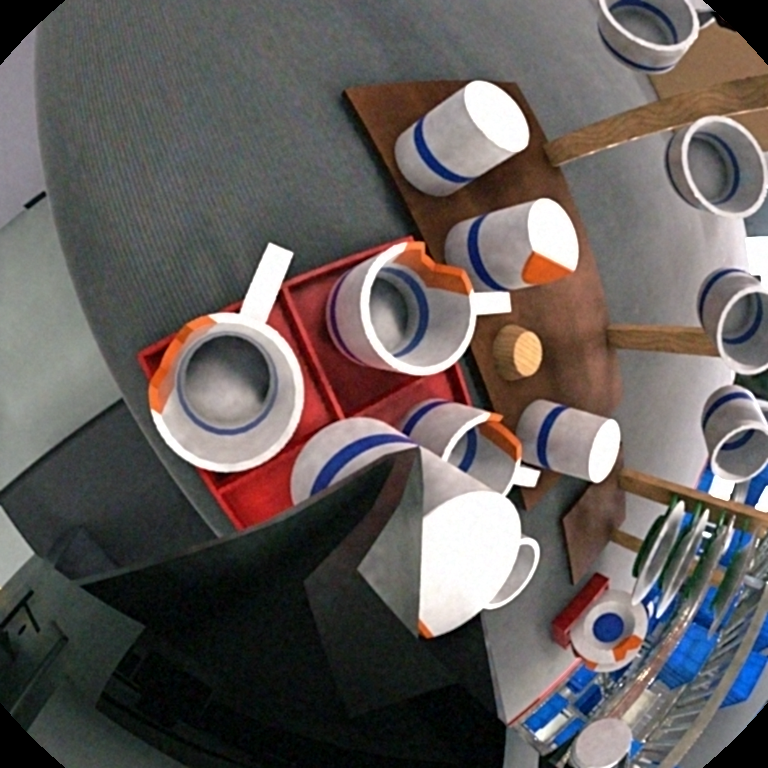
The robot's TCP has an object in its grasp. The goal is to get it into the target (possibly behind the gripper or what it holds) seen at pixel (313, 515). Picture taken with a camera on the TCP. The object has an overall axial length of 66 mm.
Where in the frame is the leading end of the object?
(355, 481)

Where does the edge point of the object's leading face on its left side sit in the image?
(290, 491)

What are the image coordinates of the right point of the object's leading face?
(412, 470)

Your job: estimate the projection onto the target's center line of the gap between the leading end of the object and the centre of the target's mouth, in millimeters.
50 mm

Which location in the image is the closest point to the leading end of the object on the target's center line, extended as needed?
(343, 565)

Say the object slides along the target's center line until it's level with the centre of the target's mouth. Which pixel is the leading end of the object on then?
(321, 445)

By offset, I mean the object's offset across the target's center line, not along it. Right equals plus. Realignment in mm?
-7 mm

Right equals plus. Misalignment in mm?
7 mm

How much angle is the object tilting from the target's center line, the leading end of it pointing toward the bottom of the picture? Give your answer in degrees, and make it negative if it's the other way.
0

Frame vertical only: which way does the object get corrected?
Toward the bottom

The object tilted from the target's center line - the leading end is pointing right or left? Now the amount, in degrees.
left, 1 deg
